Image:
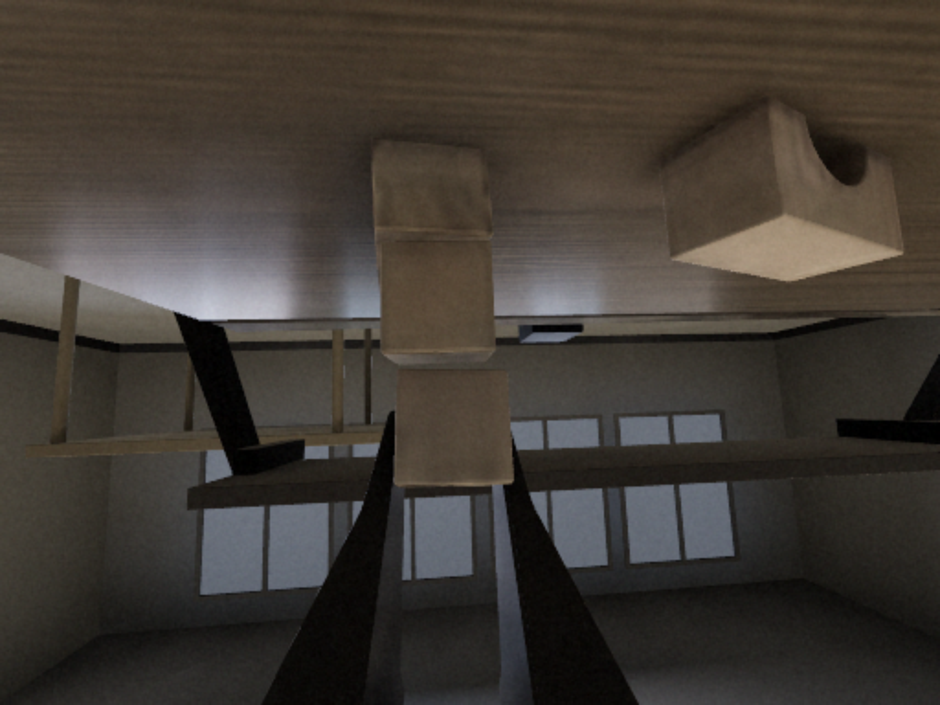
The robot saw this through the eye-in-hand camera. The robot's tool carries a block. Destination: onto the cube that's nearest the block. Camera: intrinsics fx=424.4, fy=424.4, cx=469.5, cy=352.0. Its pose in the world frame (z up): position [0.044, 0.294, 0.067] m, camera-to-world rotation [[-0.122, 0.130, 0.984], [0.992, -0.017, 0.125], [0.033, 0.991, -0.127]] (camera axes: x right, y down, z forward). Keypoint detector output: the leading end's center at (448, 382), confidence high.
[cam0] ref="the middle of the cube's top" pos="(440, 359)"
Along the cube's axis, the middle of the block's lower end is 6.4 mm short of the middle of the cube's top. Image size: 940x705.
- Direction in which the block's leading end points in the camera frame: [-0.02, -0.95, 0.31]
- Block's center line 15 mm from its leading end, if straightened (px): (449, 434)
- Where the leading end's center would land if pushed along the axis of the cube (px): (447, 360)
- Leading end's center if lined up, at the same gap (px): (440, 381)

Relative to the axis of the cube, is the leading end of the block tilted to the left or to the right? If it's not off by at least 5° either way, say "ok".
ok

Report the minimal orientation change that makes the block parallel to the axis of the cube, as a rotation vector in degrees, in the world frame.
[-2, 11, 0]

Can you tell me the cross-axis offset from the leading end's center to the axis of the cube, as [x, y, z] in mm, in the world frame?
[-4.0, -2.5, 0.0]

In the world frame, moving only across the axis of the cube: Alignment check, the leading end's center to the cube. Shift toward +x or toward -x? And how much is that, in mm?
Hard to tell from this view: probably between 7 mm -x and 11 mm +x. A closer look or another angle would help.

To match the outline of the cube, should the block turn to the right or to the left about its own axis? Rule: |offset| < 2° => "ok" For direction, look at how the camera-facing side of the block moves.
Left

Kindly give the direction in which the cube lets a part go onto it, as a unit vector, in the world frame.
[0.00, 0.00, -1.00]

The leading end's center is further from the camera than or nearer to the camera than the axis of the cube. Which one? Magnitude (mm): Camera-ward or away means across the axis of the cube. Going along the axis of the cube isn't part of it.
Unclear from this view: somewhere between 4 mm nearer and 15 mm further. A closer look or another angle would help.

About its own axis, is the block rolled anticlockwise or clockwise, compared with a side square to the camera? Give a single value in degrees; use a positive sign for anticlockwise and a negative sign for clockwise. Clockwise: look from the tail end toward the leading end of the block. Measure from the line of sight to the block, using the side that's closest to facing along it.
-5.0

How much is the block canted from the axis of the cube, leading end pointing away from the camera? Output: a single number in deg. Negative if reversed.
10.7

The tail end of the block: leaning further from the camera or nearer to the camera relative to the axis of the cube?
Nearer

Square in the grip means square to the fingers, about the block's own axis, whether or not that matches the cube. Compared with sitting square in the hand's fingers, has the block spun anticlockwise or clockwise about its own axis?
Clockwise
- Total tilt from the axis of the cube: 10.8°
